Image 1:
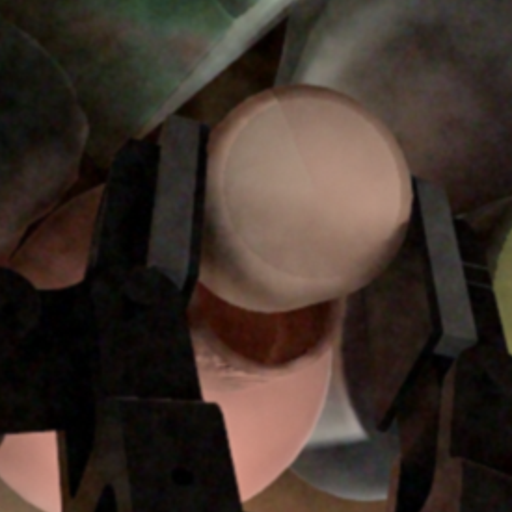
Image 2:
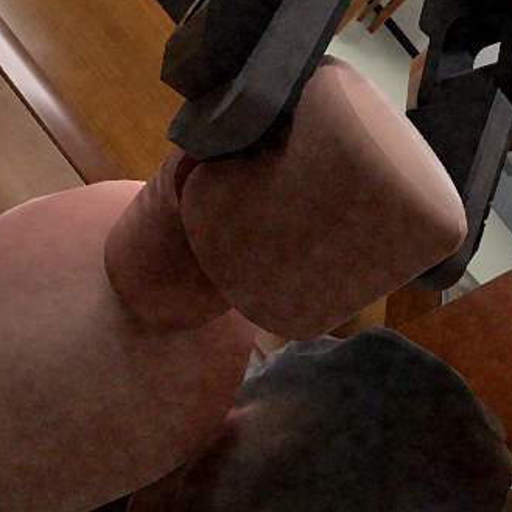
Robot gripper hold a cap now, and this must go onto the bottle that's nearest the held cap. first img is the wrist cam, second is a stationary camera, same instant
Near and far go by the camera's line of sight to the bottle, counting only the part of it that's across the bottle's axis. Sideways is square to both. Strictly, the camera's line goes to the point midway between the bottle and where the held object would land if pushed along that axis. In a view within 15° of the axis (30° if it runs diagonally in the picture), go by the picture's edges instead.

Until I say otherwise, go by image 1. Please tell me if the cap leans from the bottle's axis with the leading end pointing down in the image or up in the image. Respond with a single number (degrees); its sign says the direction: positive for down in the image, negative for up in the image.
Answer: -1
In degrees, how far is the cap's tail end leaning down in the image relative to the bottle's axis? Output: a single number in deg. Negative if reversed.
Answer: +1
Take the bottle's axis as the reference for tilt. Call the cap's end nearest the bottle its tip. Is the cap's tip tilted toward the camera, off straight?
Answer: No.
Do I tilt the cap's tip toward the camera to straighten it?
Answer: Yes.
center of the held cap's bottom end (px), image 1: (268, 213)
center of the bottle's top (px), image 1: (267, 288)
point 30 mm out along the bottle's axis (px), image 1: (341, 250)
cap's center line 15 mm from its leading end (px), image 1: (290, 200)
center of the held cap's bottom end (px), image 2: (270, 243)
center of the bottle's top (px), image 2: (240, 200)
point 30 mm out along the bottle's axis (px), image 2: (350, 93)
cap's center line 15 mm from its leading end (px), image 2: (337, 190)
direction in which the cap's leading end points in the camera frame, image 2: [-0.73, 0.57, 0.37]
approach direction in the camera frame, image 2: [-0.66, 0.54, 0.53]
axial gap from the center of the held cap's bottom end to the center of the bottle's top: 0.6 cm
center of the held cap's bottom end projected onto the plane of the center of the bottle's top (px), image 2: (251, 258)
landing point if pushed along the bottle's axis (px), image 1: (256, 221)
